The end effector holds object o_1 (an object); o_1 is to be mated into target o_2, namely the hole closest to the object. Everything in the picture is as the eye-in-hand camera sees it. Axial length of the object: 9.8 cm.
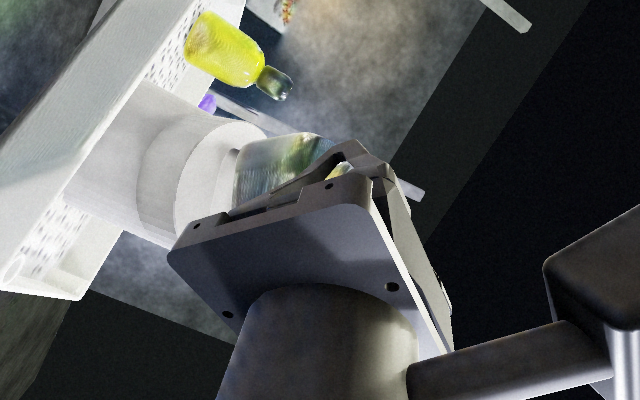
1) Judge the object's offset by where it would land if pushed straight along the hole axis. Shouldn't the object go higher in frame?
No
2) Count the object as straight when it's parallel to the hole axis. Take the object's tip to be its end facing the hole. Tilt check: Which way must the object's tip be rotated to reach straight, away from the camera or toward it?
The tip must be rotated 21° toward the camera.
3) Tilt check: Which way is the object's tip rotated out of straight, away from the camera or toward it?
The tip is rotated 21° away from the camera.
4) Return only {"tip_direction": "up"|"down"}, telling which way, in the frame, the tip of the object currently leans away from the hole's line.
{"tip_direction": "down"}
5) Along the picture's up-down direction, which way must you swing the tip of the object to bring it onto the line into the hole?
Upward
